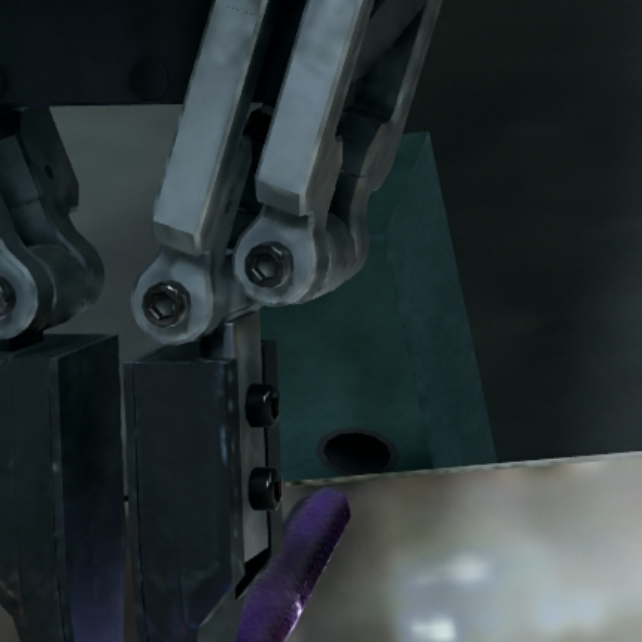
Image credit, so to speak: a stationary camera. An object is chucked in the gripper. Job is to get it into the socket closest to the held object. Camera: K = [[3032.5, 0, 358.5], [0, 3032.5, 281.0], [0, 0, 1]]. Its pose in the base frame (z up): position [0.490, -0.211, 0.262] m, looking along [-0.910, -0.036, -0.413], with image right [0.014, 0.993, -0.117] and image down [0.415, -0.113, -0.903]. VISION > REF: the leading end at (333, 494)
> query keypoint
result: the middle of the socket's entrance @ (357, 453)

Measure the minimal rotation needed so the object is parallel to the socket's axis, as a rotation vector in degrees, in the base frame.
[0, 2, 5]
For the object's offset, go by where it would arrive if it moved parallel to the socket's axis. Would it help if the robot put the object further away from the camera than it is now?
Yes
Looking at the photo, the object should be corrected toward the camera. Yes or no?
No
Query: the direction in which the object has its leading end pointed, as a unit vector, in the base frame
[-0.96, 0.28, -0.03]
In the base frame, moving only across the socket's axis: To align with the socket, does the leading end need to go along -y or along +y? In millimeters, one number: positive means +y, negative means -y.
-0.4
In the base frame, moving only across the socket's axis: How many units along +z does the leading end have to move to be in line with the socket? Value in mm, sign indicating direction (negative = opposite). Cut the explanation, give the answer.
-3.4
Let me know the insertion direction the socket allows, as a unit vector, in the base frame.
[-0.98, 0.20, 0.00]
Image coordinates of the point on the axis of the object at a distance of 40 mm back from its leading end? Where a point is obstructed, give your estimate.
(250, 632)
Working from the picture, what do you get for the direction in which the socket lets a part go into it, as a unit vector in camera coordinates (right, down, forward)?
[0.18, -0.43, 0.88]
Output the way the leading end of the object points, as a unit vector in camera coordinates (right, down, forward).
[0.27, -0.40, 0.87]
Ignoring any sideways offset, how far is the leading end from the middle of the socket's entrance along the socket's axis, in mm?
18.9 mm
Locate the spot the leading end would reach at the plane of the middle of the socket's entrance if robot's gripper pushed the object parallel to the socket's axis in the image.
(357, 433)
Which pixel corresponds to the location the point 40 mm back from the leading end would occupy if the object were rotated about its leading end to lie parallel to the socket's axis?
(276, 640)
